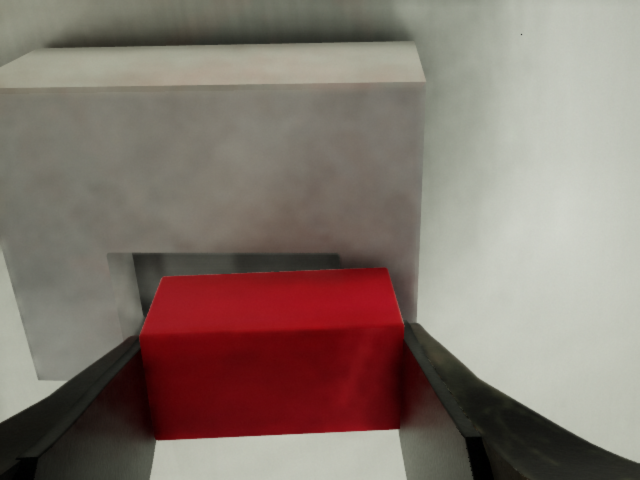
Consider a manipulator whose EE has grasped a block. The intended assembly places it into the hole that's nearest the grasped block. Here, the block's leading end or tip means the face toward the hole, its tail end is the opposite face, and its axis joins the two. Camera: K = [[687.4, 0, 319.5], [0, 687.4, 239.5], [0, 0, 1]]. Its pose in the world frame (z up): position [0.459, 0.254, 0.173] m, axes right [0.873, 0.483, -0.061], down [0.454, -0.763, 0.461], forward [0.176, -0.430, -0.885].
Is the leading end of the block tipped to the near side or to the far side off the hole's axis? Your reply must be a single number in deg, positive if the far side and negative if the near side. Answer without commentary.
5
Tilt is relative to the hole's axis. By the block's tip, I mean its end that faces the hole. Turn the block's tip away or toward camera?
toward
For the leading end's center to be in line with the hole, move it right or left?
Left
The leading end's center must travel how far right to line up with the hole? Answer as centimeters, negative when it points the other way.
-1.21
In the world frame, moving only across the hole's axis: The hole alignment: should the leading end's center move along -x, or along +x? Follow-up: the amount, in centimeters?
-x, 1.12 cm
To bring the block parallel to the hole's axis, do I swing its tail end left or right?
Left
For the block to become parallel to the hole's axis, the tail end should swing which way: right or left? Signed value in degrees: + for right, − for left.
-4
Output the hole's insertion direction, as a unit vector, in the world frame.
[0.00, 0.00, -1.00]
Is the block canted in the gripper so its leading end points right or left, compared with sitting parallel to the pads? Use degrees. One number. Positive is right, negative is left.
0
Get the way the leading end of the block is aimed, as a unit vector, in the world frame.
[-0.05, -0.11, -0.99]
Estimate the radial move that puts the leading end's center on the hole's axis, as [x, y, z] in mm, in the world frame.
[-11.2, -5.3, 0.0]
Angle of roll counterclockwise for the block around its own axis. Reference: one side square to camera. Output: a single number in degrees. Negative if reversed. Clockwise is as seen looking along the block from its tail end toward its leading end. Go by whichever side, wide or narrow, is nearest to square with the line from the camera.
5
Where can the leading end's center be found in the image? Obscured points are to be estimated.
(277, 319)
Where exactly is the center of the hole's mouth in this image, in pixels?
(227, 305)
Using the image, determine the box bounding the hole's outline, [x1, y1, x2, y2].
[105, 252, 341, 355]
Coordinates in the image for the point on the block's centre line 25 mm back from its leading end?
(275, 384)
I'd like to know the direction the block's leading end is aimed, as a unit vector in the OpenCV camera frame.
[-0.04, -0.40, 0.92]
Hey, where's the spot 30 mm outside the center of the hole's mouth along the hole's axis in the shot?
(199, 389)
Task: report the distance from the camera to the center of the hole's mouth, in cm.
16.3 cm
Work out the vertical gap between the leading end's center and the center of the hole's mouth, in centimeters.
0.40 cm
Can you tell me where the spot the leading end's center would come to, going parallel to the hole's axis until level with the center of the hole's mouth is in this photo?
(279, 309)
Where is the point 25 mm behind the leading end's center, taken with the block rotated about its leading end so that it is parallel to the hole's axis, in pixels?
(263, 391)
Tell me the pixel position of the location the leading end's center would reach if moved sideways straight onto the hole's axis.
(223, 314)
